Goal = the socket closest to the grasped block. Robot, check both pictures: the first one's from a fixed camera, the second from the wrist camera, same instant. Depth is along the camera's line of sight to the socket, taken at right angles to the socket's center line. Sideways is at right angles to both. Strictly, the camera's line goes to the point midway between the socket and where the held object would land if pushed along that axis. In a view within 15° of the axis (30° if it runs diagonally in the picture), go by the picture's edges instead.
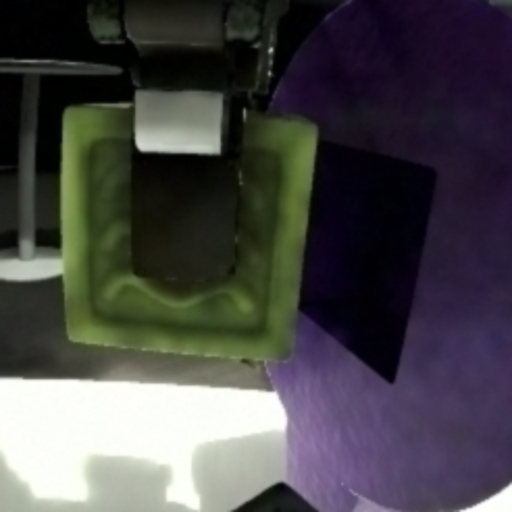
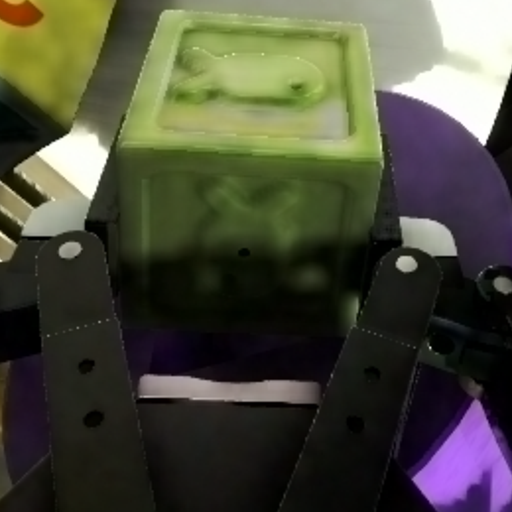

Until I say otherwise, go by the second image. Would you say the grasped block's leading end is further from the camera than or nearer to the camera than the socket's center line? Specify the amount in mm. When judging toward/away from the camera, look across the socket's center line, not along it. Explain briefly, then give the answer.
The second image: leading end at (246, 244), socket at (254, 264)
The first image: leading end at (299, 222), socket at (351, 250)
Let g be the gap along the axis, d the offset away from the second image's camera, and s the offset to the right in the second image
s ≈ 0.9 mm
In the second image it looks 5.2 mm out along the axis: 0.72 g + 0.69 d = 5.2
In the first image it looks -7.7 mm across the axis (down is positive): 0.99 d + 0.14 s = -7.7
Solving: g = 14.8 mm, d = -7.9 mm
Final answer: 7.9 mm nearer
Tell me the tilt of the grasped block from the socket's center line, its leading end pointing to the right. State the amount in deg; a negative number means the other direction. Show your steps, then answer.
Leading end at (246, 244)
50 mm back along its center line: (258, 88)
If it were straight, that would be at (163, 101)
The difference has a component of 87.0 px to the right
At about 4.42 px/mm, that's 87.0 / 4.42 = 19.7 mm
Its tail end leans asin(19.7 / 50) = 23° that way, so its leading end points to the left
Final answer: -23
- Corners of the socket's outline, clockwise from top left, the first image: (315, 138), (438, 168), (393, 386), (293, 304)
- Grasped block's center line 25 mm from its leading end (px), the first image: (203, 214)
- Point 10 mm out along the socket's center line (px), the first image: (319, 251)
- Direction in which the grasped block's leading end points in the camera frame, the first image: [0.99, 0.08, 0.14]
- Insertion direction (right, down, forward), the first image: [0.84, -0.04, 0.54]
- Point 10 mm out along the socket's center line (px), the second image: (240, 240)
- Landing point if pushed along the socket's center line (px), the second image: (267, 280)
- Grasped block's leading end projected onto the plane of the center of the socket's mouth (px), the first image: (346, 222)
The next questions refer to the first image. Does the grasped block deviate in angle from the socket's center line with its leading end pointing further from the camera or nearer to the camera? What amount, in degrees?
25 degrees nearer
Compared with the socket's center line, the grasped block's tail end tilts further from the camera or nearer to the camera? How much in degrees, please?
25 degrees further
